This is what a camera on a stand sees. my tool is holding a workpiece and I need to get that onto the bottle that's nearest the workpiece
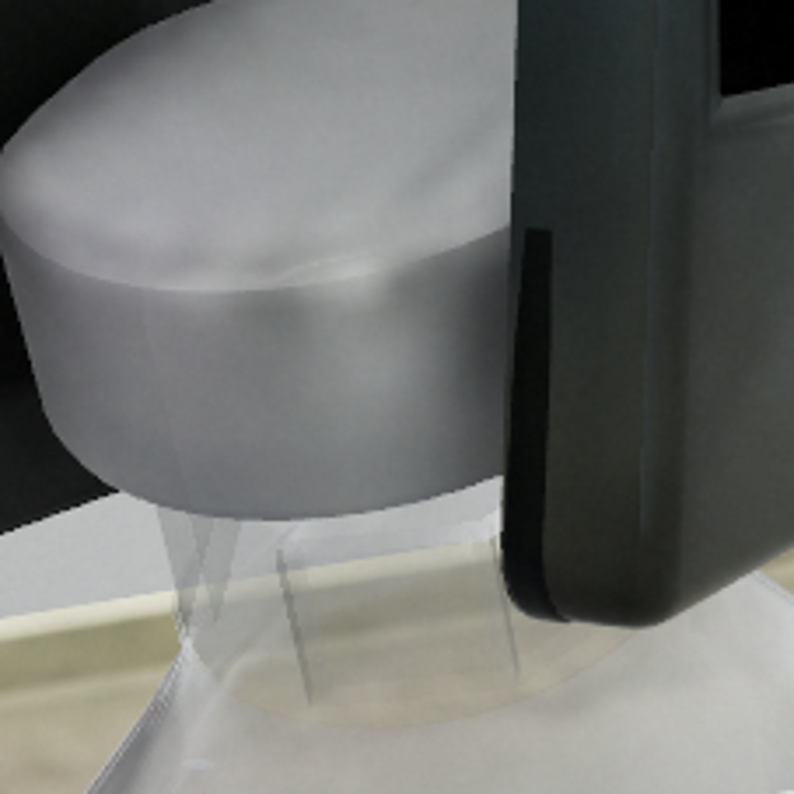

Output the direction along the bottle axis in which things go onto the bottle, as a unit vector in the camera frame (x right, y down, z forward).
[0.08, 0.89, 0.45]

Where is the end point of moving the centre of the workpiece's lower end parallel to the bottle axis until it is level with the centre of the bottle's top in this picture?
(396, 426)

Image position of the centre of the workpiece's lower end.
(377, 334)

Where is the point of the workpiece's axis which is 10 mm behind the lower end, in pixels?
(337, 144)

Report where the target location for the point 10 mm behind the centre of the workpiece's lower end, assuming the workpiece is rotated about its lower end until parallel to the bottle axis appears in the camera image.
(339, 146)

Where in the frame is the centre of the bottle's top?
(409, 401)

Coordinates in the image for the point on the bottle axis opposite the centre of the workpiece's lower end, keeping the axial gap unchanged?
(391, 309)

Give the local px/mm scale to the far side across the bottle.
11.8

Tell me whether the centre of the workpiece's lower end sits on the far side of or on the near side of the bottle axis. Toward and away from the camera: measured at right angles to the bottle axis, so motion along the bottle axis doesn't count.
near side

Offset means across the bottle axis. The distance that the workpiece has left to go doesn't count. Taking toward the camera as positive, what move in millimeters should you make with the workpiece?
-1.8 mm

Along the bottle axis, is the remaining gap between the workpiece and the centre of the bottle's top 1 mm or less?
no

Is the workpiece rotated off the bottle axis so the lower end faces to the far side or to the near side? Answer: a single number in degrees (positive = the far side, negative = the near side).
-1

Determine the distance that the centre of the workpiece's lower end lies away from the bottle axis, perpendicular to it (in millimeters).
2.0

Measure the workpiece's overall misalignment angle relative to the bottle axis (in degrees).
1
